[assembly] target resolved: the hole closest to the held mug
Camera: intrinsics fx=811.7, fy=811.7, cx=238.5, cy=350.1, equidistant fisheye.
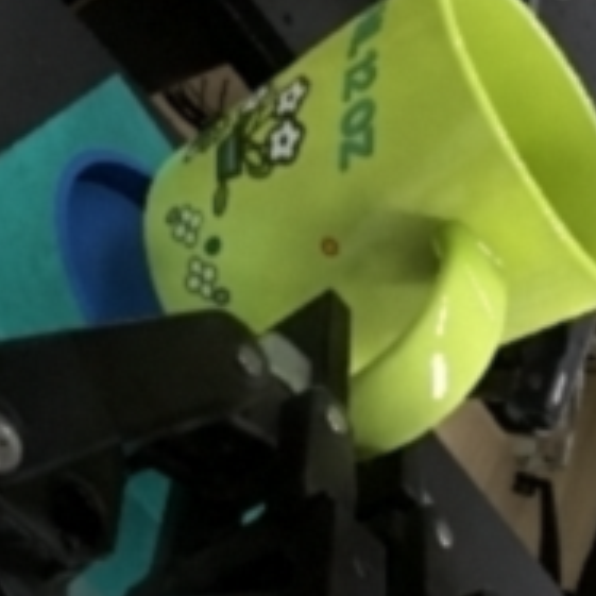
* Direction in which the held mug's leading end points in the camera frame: [-0.67, 0.33, 0.66]
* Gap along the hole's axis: 23.8 mm
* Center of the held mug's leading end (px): [260, 276]
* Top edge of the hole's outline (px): [100, 161]

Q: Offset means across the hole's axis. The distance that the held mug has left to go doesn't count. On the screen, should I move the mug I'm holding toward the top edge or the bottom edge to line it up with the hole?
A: top

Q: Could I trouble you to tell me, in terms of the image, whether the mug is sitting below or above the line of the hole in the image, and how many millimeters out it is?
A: Below, 9.0 mm
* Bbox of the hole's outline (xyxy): [66, 162, 258, 430]

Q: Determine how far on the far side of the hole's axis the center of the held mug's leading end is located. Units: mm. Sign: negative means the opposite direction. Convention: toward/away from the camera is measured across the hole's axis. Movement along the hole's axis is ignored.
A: 4.8

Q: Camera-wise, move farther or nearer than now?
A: Nearer
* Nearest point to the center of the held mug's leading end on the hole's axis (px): [239, 252]
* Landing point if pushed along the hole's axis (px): [193, 313]

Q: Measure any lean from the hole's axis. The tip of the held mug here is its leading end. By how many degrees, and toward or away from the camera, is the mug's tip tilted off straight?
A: 17 degrees, away from the camera.

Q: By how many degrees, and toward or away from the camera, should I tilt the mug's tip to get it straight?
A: 17 degrees, toward the camera.
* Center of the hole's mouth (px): [172, 290]
